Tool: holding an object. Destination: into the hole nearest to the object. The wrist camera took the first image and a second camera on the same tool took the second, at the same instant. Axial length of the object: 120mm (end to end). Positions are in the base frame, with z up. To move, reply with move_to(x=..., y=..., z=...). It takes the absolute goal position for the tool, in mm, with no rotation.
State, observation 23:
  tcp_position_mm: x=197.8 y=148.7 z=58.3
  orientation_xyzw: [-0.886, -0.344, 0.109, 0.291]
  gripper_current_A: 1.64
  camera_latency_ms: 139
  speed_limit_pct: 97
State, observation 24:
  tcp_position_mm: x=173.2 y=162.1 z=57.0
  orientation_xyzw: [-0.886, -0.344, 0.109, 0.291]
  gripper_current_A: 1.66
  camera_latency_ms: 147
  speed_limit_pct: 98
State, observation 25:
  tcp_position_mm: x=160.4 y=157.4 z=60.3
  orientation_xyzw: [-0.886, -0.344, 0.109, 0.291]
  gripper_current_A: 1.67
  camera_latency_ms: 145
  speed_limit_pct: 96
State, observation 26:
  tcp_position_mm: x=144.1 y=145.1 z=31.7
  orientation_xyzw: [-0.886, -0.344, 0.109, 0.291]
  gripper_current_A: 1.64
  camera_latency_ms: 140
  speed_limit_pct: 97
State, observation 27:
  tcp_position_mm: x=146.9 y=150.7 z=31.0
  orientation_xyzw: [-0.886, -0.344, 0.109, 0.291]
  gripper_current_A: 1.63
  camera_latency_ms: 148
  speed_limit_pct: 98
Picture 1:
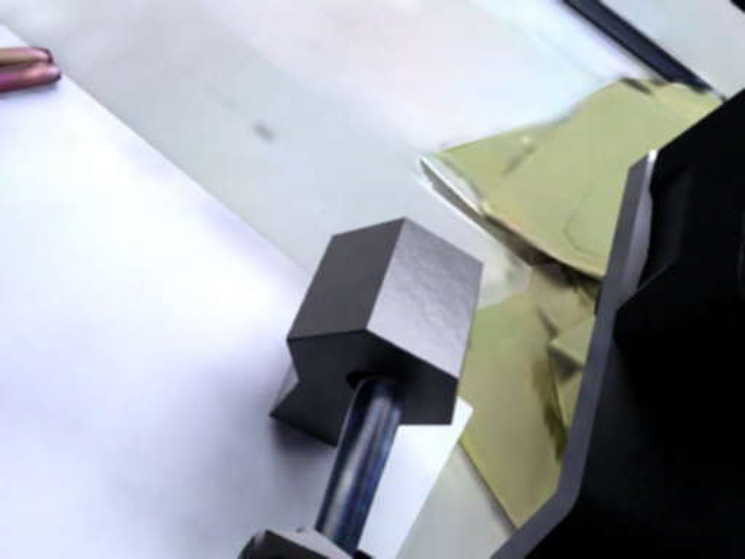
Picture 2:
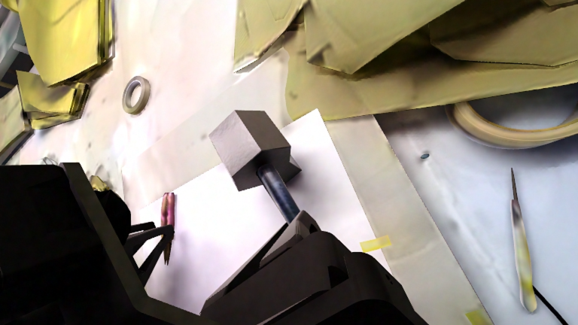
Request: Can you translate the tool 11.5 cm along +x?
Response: move_to(x=261.9, y=150.7, z=31.0)

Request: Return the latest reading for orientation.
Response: [-0.886, -0.344, 0.109, 0.291]

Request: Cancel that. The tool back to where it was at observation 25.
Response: move_to(x=160.4, y=157.4, z=60.3)
